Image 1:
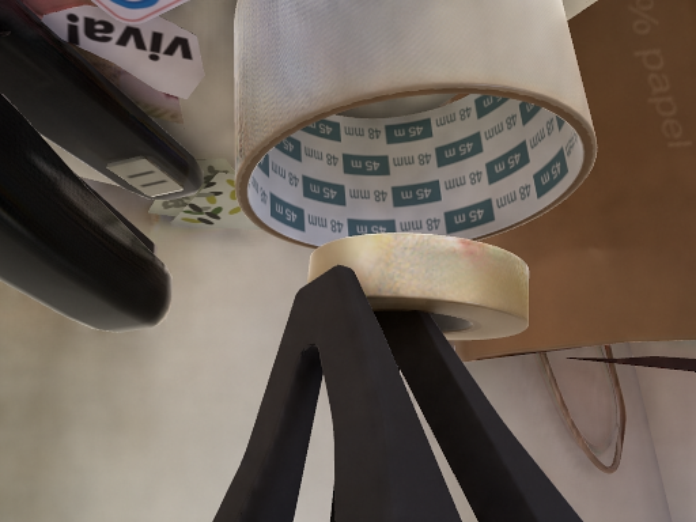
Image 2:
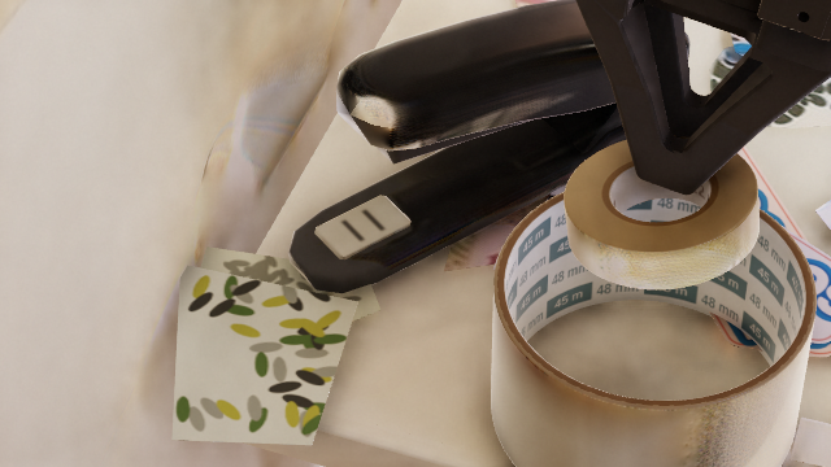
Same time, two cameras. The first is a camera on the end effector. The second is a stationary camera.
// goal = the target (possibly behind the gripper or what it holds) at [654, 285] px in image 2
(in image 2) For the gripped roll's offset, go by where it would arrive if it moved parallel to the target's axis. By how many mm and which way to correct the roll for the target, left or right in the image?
1 mm left
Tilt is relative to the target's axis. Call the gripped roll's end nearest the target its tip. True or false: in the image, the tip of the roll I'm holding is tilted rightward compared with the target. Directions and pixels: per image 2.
True
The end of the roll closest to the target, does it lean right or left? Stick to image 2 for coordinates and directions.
It leans right.
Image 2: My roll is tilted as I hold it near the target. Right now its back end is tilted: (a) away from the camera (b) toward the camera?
a
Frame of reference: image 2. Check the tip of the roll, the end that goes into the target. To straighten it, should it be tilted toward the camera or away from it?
Away from it
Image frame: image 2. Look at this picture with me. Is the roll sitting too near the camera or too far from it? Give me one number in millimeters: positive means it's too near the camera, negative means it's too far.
-2 mm
